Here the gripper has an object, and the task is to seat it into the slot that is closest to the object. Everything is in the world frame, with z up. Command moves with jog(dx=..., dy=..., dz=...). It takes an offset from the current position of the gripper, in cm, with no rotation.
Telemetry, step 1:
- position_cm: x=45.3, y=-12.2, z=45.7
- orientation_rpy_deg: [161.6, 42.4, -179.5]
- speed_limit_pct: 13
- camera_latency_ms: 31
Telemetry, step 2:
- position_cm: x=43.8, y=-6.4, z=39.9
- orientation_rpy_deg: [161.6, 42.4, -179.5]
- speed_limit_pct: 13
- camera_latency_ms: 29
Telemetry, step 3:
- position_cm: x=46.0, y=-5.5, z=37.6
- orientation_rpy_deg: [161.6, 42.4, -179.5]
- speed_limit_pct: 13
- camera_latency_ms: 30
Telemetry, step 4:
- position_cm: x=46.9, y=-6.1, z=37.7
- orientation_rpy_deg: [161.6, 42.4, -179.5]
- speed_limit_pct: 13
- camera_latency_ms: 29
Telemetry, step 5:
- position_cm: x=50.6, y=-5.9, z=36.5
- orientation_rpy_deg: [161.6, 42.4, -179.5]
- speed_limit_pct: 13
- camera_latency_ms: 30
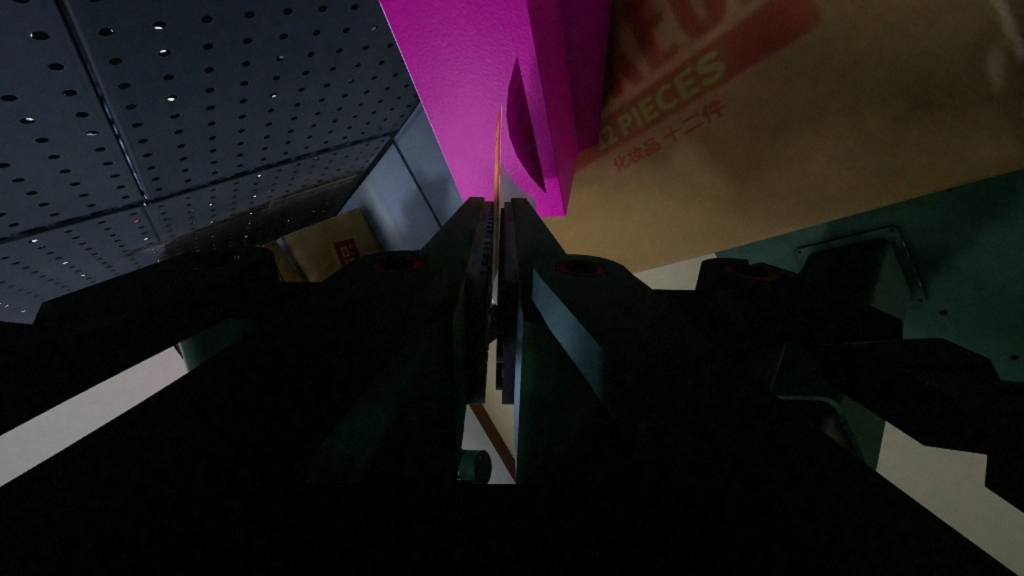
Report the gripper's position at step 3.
x=46.0, y=-5.5, z=37.6
